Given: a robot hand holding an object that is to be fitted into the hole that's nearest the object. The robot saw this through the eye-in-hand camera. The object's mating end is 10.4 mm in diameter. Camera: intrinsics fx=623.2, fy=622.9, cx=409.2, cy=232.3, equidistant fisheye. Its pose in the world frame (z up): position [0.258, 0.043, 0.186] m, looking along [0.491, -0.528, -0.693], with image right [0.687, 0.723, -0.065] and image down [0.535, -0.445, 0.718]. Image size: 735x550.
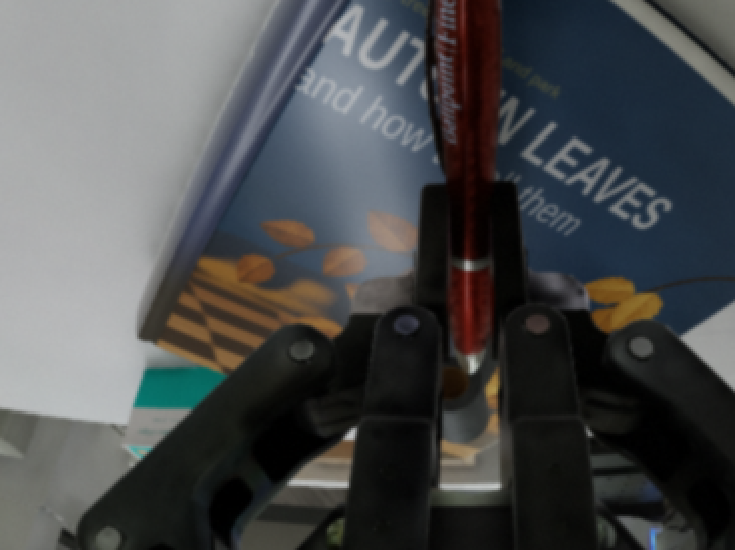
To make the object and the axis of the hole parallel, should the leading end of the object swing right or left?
Right
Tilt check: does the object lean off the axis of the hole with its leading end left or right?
Left
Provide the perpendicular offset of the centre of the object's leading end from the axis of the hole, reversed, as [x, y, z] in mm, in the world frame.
[-4.3, -7.0, -2.0]
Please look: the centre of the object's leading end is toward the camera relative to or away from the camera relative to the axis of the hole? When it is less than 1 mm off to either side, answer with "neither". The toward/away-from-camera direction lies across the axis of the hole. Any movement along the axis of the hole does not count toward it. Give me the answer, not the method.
Toward
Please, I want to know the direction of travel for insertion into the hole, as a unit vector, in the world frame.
[0.85, -0.52, 0.00]
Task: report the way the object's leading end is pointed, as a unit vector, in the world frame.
[0.77, -0.63, 0.03]
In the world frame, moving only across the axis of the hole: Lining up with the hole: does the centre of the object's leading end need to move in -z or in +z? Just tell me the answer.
-z
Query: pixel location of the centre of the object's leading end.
[469, 369]
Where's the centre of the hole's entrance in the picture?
[449, 383]
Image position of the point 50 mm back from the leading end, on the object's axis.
[469, 262]
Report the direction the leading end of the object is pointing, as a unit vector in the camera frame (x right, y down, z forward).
[0.07, 0.71, 0.70]
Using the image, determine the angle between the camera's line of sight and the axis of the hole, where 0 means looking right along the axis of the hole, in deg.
32°
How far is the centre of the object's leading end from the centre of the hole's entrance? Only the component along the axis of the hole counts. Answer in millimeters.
11.1 mm
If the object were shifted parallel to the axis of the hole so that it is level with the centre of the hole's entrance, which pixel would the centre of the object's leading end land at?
[474, 387]
